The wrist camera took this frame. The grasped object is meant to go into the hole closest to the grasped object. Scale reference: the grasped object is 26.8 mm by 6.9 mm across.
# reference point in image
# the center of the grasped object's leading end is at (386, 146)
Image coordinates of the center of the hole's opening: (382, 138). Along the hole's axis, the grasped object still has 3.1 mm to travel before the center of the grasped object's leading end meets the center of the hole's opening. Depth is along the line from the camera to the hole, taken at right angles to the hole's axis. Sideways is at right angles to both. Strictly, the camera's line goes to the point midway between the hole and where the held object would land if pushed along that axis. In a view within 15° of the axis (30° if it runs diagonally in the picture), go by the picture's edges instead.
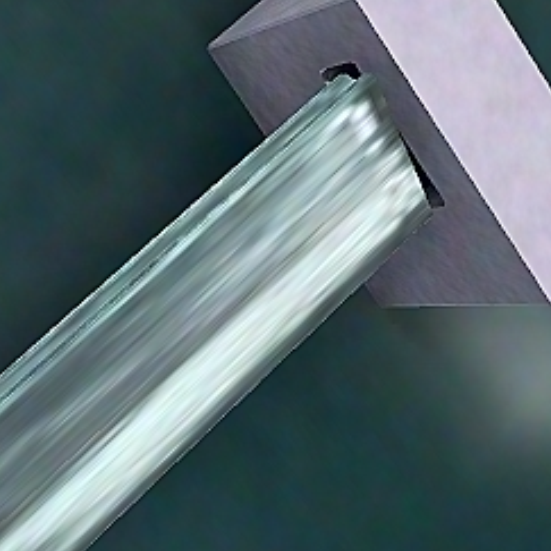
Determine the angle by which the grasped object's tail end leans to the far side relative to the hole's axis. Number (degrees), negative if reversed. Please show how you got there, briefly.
Leading end at (386, 146)
50 mm back along its center line: (167, 347)
If it were straight, that would be at (165, 348)
The difference has a component of 2.4 px to the near side
At about 2.88 px/mm, that's 2.4 / 2.88 = 0.8 mm
Its tail end leans asin(0.8 / 50) = 1° that way, so its leading end points to the far side
Answer: -1
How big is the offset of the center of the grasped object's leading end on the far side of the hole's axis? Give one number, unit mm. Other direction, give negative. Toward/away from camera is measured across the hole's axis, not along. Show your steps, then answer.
Leading end at (386, 146), hole at (382, 138)
Gap along the axis ≈ 3.1 mm
Pushed straight in, it lands at (398, 134)
Its miss has a component of 13.9 px to the near side
Scale that way ≈ 4.18 px/mm
Offset = 13.9 / 4.18 = 3.3 mm
Answer: -3.3
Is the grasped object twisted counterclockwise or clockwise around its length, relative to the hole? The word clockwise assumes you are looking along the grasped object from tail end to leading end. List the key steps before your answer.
Across its leading end, its midline runs from (354, 73) to (415, 215)
Matched to the hole, that would run from (340, 75) to (430, 215)
So it's rolled about 12° clockwise
Answer: Clockwise
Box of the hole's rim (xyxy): [317, 60, 447, 210]
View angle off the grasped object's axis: 52°
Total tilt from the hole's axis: 1°
